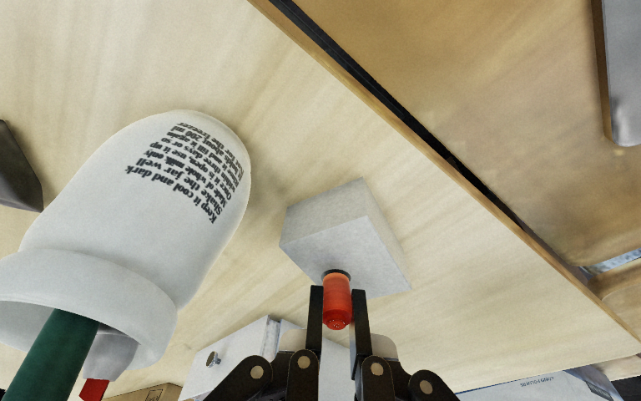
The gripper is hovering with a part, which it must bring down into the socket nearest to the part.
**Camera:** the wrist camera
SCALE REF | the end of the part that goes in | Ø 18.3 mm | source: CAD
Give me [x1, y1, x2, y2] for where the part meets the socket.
[270, 250, 390, 370]
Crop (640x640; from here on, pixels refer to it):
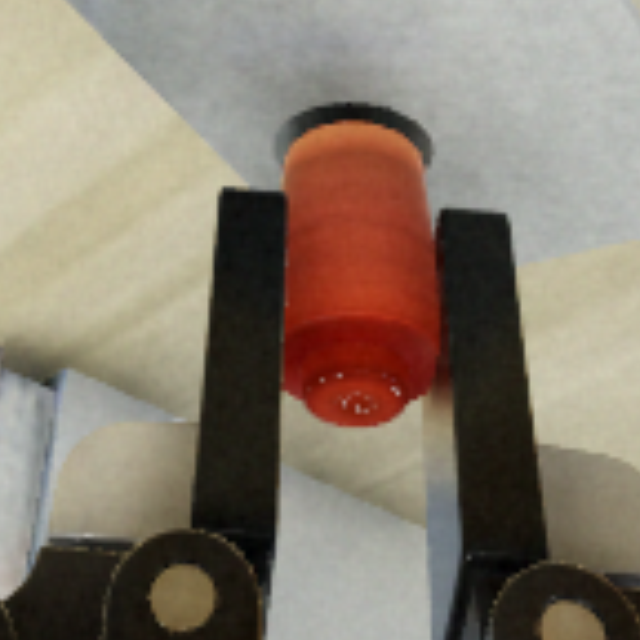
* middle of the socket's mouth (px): (352, 150)
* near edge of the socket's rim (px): (353, 102)
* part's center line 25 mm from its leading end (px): (355, 374)
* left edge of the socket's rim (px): (272, 148)
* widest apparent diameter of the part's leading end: 140 px
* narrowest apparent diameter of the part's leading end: 87 px
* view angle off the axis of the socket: 56.7°
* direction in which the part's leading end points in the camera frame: [0.04, -0.60, 0.80]
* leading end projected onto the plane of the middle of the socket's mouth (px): (353, 121)
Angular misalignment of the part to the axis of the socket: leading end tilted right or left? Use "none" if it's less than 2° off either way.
none
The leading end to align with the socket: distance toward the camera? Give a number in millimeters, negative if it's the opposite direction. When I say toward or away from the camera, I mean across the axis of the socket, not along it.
-6
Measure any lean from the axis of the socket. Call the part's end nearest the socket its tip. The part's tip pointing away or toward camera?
away
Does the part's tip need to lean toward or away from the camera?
It needs to lean toward the camera.
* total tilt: 4.0°
